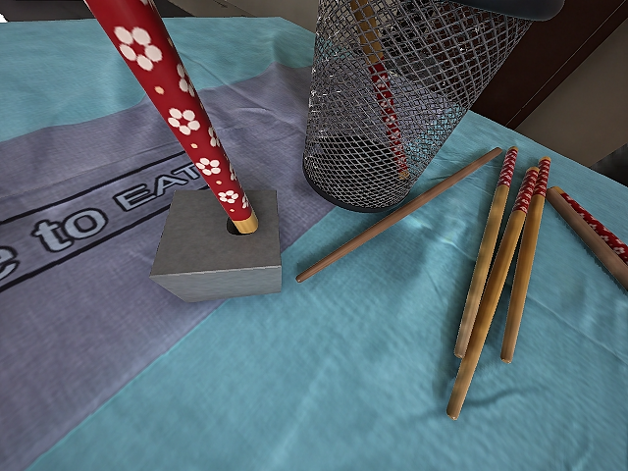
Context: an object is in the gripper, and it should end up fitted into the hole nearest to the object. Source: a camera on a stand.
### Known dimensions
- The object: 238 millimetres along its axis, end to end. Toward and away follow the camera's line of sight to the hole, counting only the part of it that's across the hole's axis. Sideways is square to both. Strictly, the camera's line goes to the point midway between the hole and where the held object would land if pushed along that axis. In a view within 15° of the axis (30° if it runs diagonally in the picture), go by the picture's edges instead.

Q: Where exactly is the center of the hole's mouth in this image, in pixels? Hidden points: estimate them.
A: (242, 222)
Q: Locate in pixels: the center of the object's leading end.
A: (249, 226)
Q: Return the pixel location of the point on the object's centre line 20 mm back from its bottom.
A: (228, 189)
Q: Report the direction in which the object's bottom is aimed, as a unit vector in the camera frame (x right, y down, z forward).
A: [0.04, 0.52, 0.85]
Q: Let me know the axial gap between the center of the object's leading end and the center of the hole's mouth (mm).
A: 1.4
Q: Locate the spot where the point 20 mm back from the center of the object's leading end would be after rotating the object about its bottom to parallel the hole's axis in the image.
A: (241, 188)
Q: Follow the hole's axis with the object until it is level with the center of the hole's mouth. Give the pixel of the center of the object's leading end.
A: (249, 228)
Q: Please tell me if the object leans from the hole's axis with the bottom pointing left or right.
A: right
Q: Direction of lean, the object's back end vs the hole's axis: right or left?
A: left
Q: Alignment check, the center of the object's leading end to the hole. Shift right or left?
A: left
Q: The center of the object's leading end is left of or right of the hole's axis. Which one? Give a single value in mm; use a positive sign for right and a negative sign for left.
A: 2.3
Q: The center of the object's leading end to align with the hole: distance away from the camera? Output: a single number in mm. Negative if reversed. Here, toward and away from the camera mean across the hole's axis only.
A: 3.5
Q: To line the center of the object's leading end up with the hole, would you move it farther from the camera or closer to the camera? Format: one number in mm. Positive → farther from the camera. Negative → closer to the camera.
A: 3.5
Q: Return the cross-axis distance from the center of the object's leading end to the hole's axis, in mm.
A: 4.2
